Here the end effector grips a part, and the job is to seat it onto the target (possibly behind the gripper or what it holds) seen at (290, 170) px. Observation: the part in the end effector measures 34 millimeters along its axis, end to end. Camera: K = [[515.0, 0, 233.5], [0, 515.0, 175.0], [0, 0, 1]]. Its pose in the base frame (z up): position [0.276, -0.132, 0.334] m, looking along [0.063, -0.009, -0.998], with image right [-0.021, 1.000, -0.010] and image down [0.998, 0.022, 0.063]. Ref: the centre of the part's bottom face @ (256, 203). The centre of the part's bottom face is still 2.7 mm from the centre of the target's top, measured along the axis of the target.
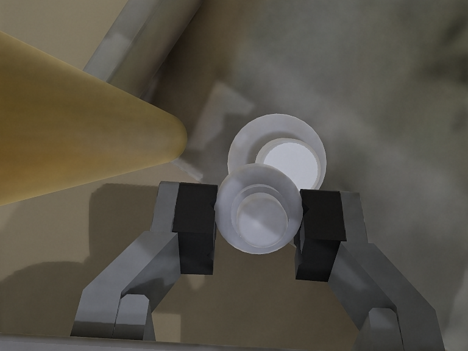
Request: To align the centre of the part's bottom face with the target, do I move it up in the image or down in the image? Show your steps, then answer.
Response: Leading end at (256, 203), target at (290, 170)
Gap along the axis ≈ 2.7 mm
Pushed straight on, it lands at (256, 202)
Its miss has a component of 31.8 px down in the image
Scale that way ≈ 3.61 px/mm
Offset = 31.8 / 3.61 = 8.8 mm
Answer: up

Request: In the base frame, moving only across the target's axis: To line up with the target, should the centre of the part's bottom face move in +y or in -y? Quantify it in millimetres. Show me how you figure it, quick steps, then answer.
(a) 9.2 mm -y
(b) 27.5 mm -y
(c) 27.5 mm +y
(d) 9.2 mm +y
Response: Move right ≈ 9.4 mm, along [-0.02, 1.00, 0.00]
Move down in the image ≈ -8.8 mm, along [1.00, 0.02, 0.00]
y: 9.4 × 1.0 + -8.8 × 0.02 = 9.2 mm
Answer: d

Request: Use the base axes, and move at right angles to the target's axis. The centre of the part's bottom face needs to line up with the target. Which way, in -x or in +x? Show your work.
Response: Move right ≈ 9.4 mm, along [-0.02, 1.00, 0.00]
Move down in the image ≈ -8.8 mm, along [1.00, 0.02, 0.00]
x: 9.4 × -0.02 + -8.8 × 1.0 = -9.0 mm
Answer: -x

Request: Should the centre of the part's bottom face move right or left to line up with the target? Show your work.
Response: Leading end at (256, 203), target at (290, 170)
Gap along the axis ≈ 2.7 mm
Pushed straight on, it lands at (256, 202)
Its miss has a component of 34.0 px left
Scale that way ≈ 3.62 px/mm
Offset = 34.0 / 3.62 = 9.4 mm
Answer: right

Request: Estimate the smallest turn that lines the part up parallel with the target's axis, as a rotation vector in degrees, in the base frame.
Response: [0, 0, 0]

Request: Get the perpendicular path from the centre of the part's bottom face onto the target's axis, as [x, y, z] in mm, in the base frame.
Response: [-9.0, 9.2, 0.0]

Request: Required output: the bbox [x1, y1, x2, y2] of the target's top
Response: [260, 140, 319, 199]

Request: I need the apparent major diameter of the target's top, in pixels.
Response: 60 px

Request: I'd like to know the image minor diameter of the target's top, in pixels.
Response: 58 px

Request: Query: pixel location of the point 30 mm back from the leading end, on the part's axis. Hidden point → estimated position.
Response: (261, 220)

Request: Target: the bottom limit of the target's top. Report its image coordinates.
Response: (290, 200)

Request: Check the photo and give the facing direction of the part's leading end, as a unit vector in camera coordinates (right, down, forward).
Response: [0.01, -0.07, 1.00]

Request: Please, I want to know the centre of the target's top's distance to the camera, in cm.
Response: 14.3 cm

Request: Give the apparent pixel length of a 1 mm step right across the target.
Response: 3.6

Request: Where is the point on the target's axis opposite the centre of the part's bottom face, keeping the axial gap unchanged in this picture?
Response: (291, 170)

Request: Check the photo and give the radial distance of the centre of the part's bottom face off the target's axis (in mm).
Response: 12.9 mm
